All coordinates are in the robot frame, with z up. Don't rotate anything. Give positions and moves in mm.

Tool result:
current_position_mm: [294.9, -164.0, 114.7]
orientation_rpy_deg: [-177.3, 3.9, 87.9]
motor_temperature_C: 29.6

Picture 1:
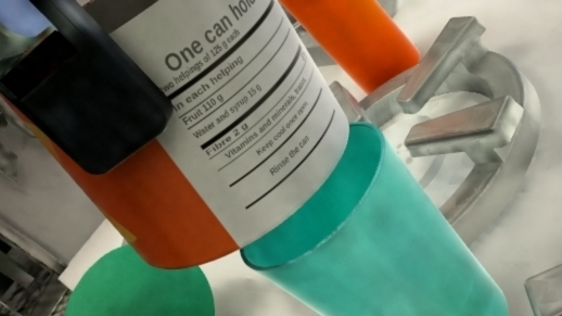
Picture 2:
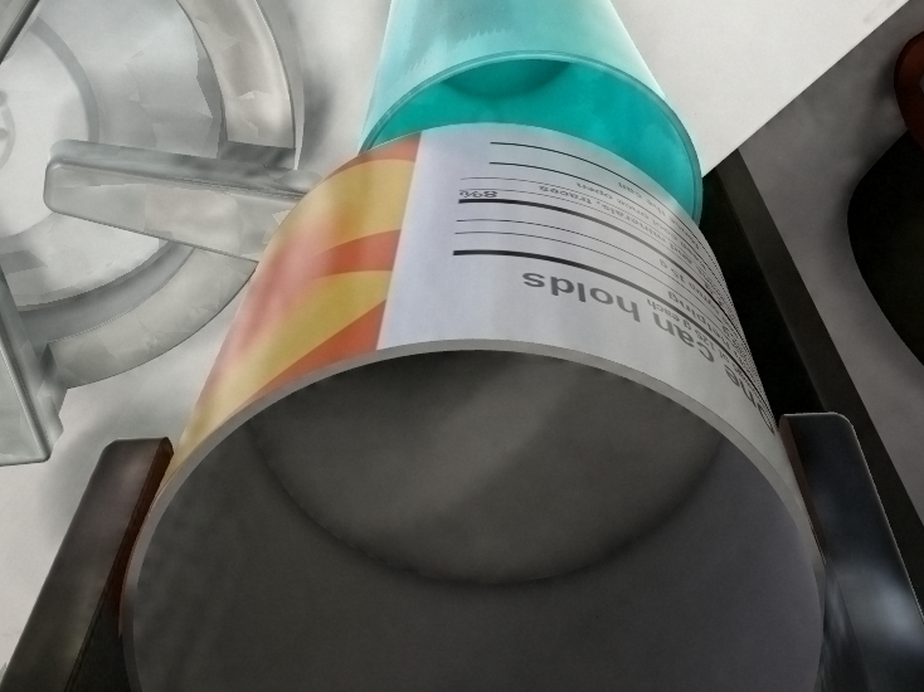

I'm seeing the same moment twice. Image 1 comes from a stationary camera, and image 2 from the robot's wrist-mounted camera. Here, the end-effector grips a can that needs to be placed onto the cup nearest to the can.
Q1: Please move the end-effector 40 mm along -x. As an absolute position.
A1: [254.9, -164.0, 114.7]
